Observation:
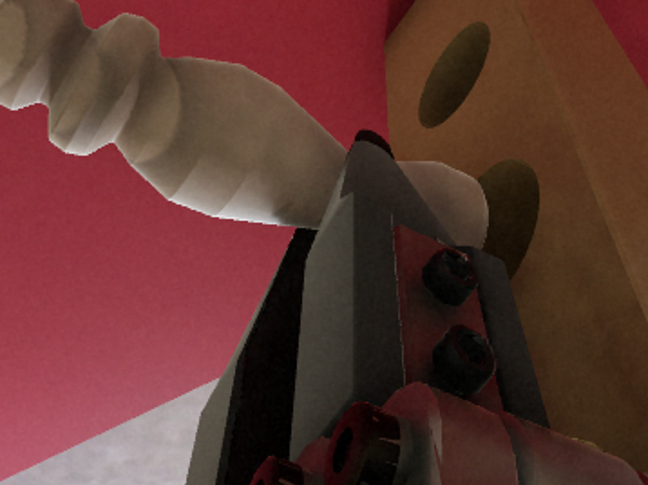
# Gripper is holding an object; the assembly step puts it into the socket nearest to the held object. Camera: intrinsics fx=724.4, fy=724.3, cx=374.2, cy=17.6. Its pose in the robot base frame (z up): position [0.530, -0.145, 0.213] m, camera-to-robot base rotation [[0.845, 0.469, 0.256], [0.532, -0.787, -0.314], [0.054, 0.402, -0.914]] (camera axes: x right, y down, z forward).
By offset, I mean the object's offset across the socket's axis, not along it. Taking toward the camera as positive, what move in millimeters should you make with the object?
-6.5 mm
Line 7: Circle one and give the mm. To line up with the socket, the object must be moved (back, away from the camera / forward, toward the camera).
Back, away from the camera, 6.5 mm
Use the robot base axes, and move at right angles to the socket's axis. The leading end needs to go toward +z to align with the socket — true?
no
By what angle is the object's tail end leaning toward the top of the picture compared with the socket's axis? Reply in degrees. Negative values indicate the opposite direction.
1.2
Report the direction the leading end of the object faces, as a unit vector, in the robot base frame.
[1.00, -0.02, 0.02]
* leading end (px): (450, 247)
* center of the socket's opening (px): (485, 233)
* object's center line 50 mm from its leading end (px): (170, 106)
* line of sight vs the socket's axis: 60.2 deg
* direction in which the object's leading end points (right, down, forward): [0.84, 0.49, 0.25]
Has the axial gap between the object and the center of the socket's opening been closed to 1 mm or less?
no
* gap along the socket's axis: 8.5 mm
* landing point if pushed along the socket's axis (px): (492, 267)
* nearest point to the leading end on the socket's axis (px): (445, 213)
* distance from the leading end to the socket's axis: 8.0 mm
